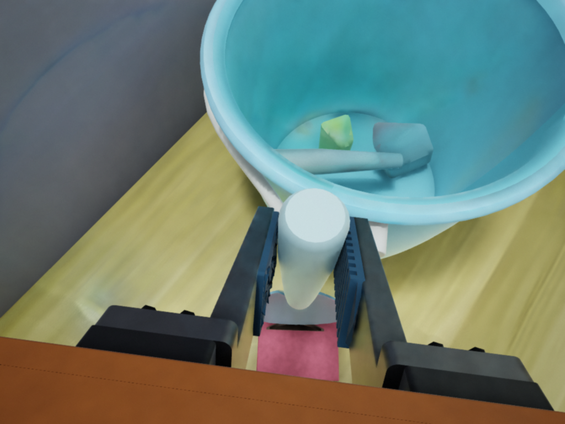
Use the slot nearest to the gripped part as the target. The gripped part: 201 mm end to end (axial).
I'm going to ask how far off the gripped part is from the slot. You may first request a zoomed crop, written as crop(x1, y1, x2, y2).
crop(230, 260, 340, 370)
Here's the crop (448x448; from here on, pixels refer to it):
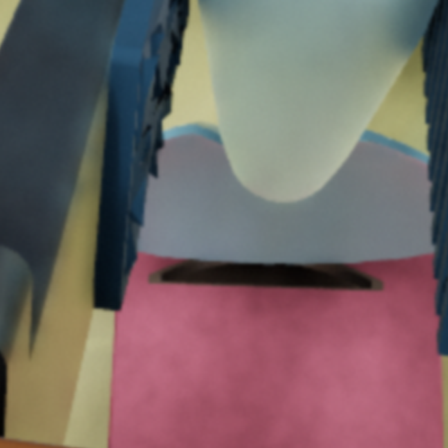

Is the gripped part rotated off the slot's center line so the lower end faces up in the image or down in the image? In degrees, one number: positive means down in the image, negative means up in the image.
5

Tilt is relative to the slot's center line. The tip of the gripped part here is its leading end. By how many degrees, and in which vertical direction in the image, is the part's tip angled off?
5° down

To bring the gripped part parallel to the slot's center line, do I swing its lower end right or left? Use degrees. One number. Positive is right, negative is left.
1

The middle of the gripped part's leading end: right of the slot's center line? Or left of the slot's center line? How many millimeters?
2.2 mm left

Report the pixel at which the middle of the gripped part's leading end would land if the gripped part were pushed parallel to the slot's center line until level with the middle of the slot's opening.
[254, 265]

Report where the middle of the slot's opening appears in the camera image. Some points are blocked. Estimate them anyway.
[266, 268]

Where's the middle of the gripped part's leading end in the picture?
[255, 259]
